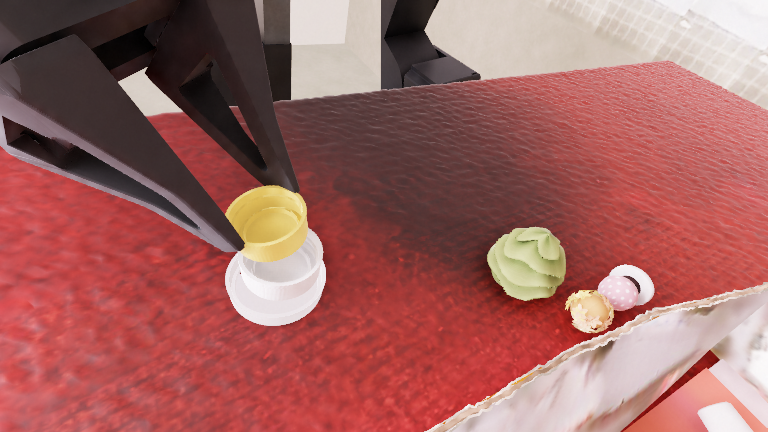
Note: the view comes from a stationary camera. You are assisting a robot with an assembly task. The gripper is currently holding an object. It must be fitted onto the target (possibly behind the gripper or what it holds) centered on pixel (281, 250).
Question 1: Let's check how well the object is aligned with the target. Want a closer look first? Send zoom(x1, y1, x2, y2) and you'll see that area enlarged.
zoom(170, 160, 340, 330)
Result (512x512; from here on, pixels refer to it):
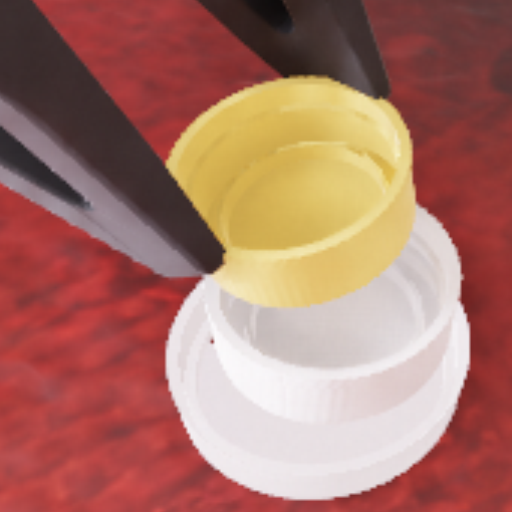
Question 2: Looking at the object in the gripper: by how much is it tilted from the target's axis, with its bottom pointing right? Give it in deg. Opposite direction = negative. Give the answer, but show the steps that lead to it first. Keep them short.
Bottom at (309, 222)
10 mm back along its center line: (293, 177)
If it were straight, that would be at (308, 174)
The difference has a component of 14.7 px left
At about 7.82 px/mm, that's 14.7 / 7.82 = 1.9 mm
Its tail end leans asin(1.9 / 10) = 11° that way, so its bottom points right
Answer: +11
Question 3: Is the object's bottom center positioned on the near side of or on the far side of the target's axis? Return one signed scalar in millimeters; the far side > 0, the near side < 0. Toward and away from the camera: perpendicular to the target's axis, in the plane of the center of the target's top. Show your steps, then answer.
Bottom at (309, 222), target at (336, 273)
Gap along the axis ≈ 4.2 mm
Pushed straight on, it lands at (310, 241)
Its miss has a component of 33.0 px to the far side
Scale that way ≈ 5.51 px/mm
Offset = 33.0 / 5.51 = 6.0 mm
Answer: +6.0
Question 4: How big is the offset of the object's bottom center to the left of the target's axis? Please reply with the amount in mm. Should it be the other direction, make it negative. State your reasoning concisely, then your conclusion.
Bottom at (309, 222), target at (336, 273)
Gap along the axis ≈ 4.2 mm
Pushed straight on, it lands at (310, 241)
Its miss has a component of 25.0 px left
Scale that way ≈ 7.35 px/mm
Offset = 25.0 / 7.35 = 3.4 mm
Answer: +3.4
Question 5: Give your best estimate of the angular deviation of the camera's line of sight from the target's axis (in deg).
38°
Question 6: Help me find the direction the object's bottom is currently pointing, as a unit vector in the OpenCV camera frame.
[-0.01, 0.65, 0.76]
